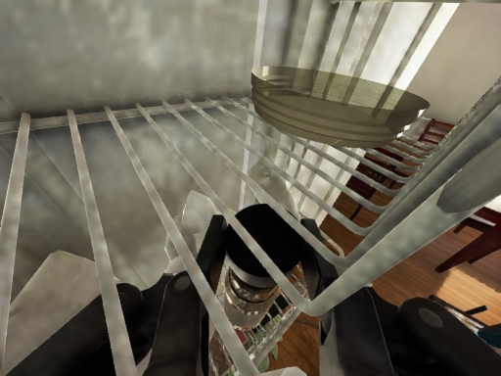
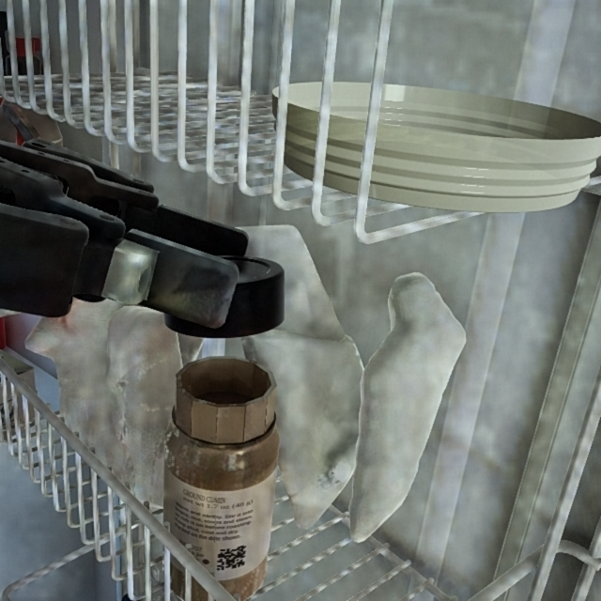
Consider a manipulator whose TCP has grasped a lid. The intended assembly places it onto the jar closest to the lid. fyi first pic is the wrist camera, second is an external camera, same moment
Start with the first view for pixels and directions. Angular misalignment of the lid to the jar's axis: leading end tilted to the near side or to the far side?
far side
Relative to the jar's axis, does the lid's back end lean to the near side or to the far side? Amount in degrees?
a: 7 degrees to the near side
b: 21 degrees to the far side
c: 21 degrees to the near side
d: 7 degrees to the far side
a
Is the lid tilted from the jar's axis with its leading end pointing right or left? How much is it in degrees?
5 degrees right
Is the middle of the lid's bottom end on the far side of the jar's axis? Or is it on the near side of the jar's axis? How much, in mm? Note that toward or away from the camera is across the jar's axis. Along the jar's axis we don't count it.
1.7 mm to the near side
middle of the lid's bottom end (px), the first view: (262, 248)
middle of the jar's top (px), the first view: (256, 264)
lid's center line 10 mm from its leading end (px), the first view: (263, 241)
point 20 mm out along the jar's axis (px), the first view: (260, 250)
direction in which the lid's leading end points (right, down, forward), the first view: [0.02, 0.69, 0.72]
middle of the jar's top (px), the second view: (226, 379)
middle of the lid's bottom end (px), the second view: (224, 317)
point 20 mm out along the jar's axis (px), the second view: (229, 333)
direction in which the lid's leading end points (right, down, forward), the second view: [0.00, 0.96, 0.29]
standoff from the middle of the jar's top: 26.5 mm
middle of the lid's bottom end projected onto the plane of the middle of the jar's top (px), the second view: (221, 379)
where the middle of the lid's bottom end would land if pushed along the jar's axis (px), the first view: (257, 267)
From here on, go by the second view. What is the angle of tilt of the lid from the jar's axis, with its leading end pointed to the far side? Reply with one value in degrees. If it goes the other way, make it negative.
-7
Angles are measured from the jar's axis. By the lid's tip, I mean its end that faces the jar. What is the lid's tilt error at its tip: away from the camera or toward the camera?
The tip is off by 7° toward the camera.
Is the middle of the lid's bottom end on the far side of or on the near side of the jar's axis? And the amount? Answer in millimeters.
0.5 mm to the near side
